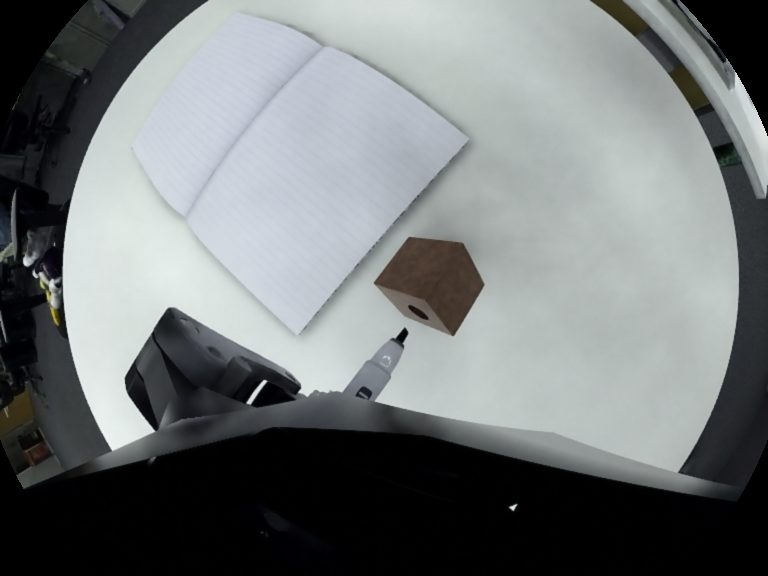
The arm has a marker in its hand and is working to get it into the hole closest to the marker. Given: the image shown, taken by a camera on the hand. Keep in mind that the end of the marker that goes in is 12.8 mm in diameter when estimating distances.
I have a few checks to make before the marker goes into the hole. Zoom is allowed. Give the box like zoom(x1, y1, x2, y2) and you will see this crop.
zoom(320, 270, 460, 410)
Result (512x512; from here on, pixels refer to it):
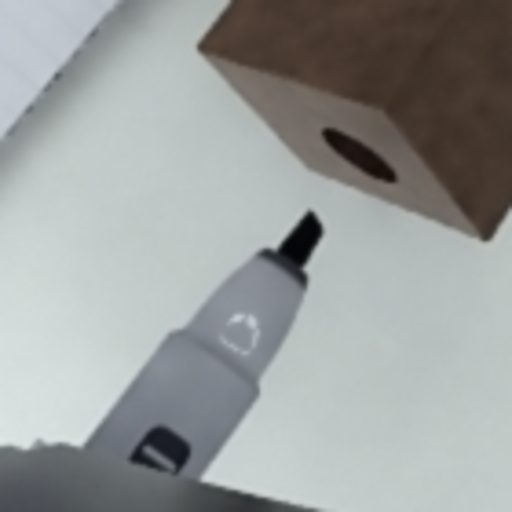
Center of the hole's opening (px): (359, 156)
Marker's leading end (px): (318, 218)
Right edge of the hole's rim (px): (396, 181)
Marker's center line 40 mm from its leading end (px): (163, 433)
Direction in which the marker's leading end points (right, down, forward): [0.58, -0.74, 0.34]
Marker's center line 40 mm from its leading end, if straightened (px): (164, 433)
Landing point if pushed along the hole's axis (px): (358, 161)

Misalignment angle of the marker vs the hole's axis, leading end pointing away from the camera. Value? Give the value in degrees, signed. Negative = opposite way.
+5

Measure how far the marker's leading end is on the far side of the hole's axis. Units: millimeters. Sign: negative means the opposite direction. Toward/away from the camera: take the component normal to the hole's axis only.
+3.0
